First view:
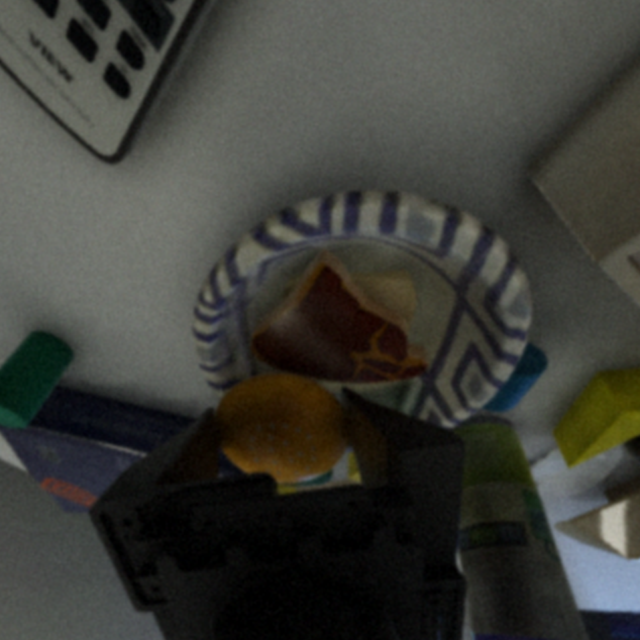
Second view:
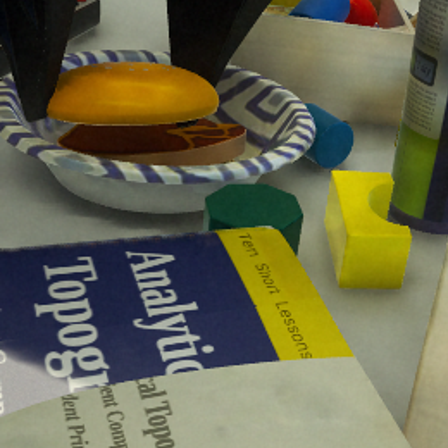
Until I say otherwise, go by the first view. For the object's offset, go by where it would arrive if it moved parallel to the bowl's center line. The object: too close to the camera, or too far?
Too far

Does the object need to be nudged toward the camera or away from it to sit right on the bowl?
Toward it

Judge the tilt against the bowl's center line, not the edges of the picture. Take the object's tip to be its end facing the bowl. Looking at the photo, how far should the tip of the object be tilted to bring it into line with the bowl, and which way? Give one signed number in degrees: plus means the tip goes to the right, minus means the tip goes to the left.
2.1°

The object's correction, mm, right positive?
29.0 mm

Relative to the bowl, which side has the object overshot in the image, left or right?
Left

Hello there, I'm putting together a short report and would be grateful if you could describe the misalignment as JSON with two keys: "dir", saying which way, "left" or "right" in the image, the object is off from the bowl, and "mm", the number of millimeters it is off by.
{"dir": "left", "mm": 29.0}

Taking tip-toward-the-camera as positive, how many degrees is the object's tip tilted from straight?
-15.2 degrees
